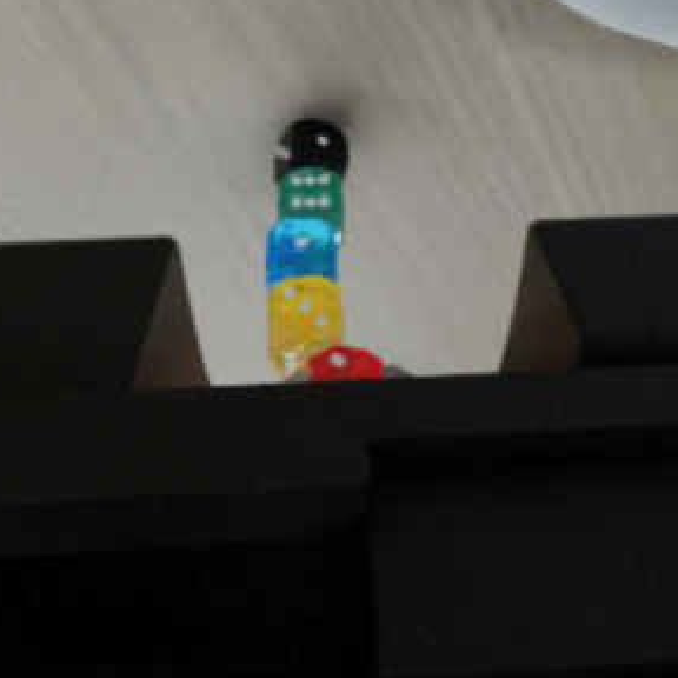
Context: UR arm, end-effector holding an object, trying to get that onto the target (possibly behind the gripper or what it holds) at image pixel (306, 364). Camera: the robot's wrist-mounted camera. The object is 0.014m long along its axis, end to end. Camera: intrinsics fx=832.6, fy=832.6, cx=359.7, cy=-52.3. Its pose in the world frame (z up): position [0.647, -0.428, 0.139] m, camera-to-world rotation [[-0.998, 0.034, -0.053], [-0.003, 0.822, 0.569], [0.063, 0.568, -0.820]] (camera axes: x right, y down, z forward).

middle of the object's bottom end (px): (342, 371)
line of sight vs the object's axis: 49°
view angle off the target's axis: 61°
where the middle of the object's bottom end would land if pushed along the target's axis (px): (341, 360)
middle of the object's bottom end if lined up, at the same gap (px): (307, 375)
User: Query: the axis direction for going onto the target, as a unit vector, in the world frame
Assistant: [0.00, 0.00, -1.00]
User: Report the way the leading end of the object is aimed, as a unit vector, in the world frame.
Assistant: [-0.01, 0.22, -0.98]
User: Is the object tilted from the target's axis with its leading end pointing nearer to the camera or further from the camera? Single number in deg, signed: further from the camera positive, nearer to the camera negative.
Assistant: +12
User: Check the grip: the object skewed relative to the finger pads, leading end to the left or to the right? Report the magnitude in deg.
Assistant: Unclear from this view: probably between 35° left and 21° right. A closer look or another angle would help.
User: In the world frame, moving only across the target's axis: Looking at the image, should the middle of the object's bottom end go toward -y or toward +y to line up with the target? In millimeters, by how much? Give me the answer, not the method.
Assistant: 0.4 mm +y
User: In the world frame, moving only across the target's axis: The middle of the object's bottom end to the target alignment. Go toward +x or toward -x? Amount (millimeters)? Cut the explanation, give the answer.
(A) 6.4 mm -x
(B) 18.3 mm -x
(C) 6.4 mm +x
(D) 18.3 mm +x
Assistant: C
